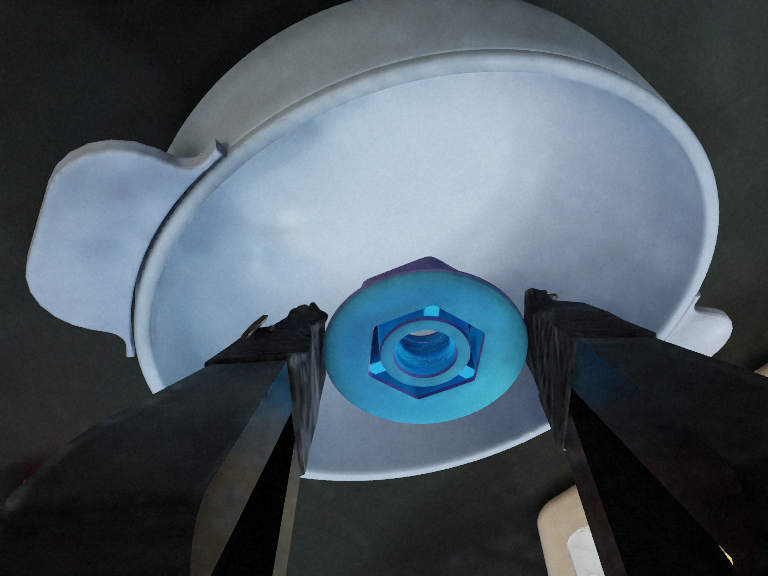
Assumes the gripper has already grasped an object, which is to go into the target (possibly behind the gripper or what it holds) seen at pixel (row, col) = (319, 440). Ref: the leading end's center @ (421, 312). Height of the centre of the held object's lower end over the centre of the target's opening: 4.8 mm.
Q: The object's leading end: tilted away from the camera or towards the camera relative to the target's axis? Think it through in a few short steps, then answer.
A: Leading end at (421, 312)
10 mm back along its center line: (424, 347)
If it were straight, that would be at (434, 351)
The difference has a component of 6.4 px towards the camera
At about 3.35 px/mm, that's 6.4 / 3.35 = 1.9 mm
Its back end leans asin(1.9 / 10) = 11° that way, so its leading end points away from the camera
Answer: Away
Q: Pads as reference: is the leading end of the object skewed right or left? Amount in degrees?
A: 0°
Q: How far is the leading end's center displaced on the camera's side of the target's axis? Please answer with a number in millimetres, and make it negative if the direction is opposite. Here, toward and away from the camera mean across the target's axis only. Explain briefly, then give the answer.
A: Leading end at (421, 312), target at (440, 319)
Gap along the axis ≈ 4.8 mm
Pushed straight in, it lands at (415, 294)
Its miss has a component of 31.8 px towards the camera
Scale that way ≈ 3.24 px/mm
Offset = 31.8 / 3.24 = 9.8 mm
Answer: 9.8
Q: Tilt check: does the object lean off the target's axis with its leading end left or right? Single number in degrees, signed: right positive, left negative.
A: 8
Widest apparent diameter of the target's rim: 571 px
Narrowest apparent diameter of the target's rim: 373 px
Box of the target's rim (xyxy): [151, 71, 704, 473]
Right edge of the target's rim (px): (707, 226)
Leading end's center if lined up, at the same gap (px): (446, 336)
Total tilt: 14°
